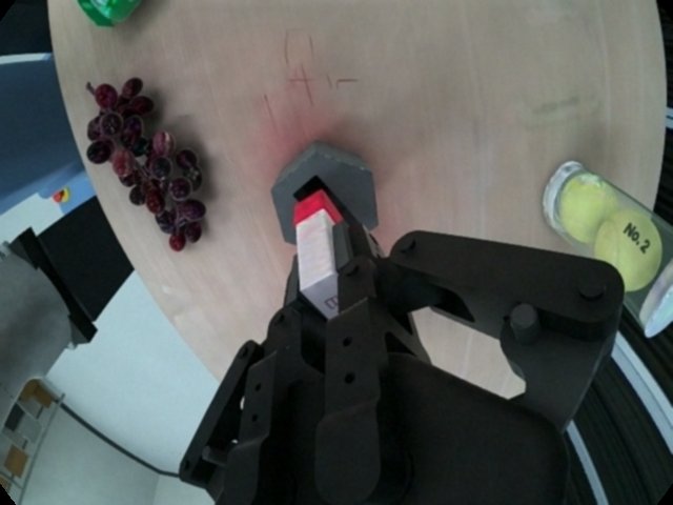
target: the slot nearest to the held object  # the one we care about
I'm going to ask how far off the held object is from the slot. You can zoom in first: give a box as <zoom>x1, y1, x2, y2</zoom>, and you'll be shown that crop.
<zoom>250, 140, 410, 300</zoom>
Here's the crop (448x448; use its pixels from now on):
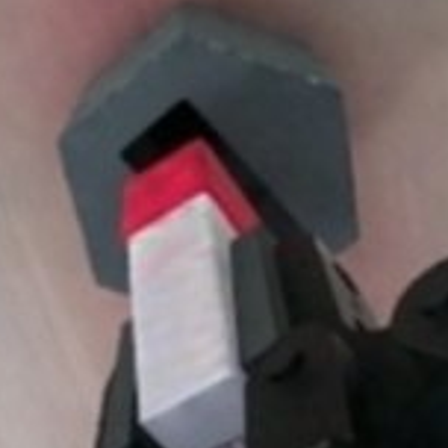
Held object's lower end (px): (216, 234)
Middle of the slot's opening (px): (213, 192)
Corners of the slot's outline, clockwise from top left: (116, 153), (184, 95), (304, 229), (238, 279)
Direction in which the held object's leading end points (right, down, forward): [-0.10, -0.56, 0.82]
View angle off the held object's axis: 29 degrees
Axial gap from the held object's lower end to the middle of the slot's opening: 15 mm
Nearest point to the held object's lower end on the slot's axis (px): (215, 220)
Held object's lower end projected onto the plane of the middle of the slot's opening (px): (214, 204)
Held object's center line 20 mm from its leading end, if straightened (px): (219, 283)

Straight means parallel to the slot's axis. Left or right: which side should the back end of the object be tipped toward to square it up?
Left

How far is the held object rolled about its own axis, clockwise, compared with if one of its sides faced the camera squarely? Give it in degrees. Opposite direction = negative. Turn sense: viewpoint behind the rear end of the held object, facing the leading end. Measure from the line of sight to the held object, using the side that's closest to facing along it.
-24

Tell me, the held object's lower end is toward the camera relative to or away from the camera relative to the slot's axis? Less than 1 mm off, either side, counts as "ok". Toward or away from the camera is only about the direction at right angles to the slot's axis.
Away

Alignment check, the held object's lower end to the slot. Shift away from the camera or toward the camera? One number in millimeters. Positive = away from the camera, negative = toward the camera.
-3

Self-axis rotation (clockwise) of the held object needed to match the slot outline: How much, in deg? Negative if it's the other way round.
-8

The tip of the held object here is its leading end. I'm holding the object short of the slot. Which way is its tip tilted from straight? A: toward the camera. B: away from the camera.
A

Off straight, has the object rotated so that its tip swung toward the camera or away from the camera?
Toward the camera
